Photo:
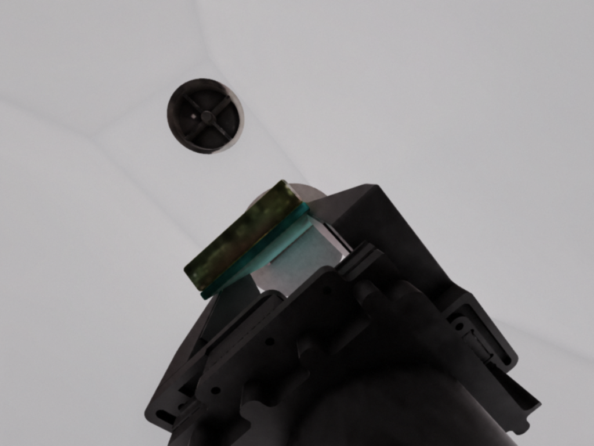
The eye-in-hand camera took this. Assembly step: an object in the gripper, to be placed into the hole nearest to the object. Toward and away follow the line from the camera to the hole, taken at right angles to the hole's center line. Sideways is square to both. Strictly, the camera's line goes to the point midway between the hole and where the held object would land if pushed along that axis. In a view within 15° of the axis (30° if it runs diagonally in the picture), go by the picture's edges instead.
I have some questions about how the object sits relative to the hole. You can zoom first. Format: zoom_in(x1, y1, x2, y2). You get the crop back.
zoom_in(160, 150, 330, 320)
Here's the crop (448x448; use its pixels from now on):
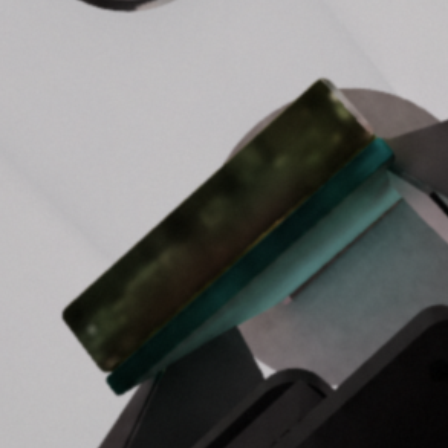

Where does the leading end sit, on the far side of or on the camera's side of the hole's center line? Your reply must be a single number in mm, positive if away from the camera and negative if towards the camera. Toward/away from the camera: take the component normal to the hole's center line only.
0.3

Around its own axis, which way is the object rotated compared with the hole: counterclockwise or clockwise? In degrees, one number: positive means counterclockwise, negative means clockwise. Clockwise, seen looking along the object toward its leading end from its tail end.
-1

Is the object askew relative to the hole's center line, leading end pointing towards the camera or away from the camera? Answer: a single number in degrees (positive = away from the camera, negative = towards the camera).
11

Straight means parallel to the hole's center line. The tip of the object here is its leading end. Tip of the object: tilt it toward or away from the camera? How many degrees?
Toward, 11°

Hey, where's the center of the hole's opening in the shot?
[334, 227]

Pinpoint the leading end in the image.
[330, 226]

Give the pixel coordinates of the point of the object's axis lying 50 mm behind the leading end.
[300, 229]

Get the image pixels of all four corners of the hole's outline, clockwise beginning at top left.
[256, 265], [381, 151], [415, 188], [285, 305]

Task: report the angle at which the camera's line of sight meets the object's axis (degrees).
11°

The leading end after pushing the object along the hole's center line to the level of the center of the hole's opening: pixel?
[333, 227]
